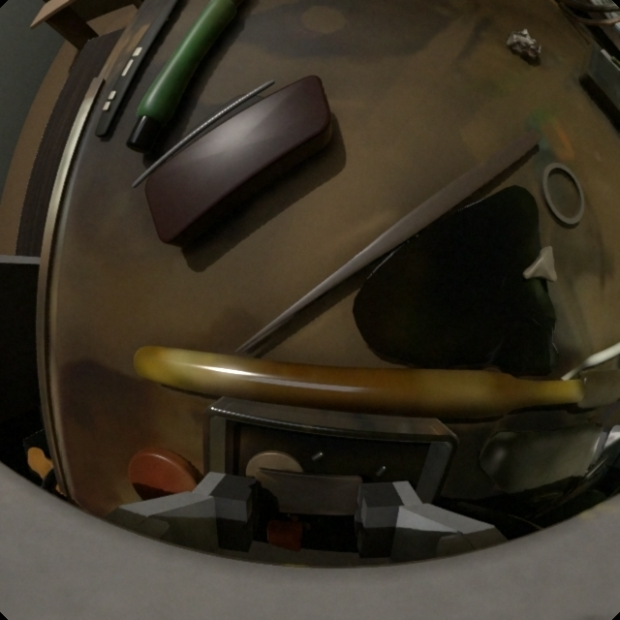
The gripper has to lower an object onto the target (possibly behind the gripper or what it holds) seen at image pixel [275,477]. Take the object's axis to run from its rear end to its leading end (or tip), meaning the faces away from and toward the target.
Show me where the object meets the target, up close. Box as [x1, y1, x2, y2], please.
[220, 370, 470, 620]
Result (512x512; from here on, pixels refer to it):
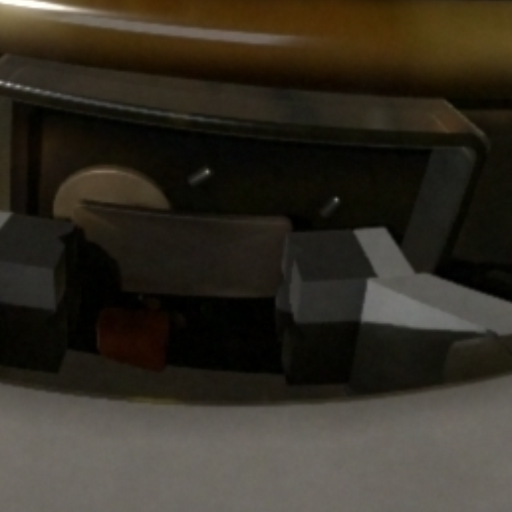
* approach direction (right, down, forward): [0.06, -0.08, 1.00]
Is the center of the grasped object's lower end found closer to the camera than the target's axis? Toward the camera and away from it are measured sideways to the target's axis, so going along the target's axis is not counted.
yes
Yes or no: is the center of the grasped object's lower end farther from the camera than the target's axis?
no
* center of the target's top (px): (112, 220)
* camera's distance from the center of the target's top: 10.4 cm
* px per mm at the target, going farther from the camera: 4.6
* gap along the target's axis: 9.6 mm
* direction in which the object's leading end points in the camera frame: [0.03, -0.07, 1.00]
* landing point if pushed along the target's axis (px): (184, 211)
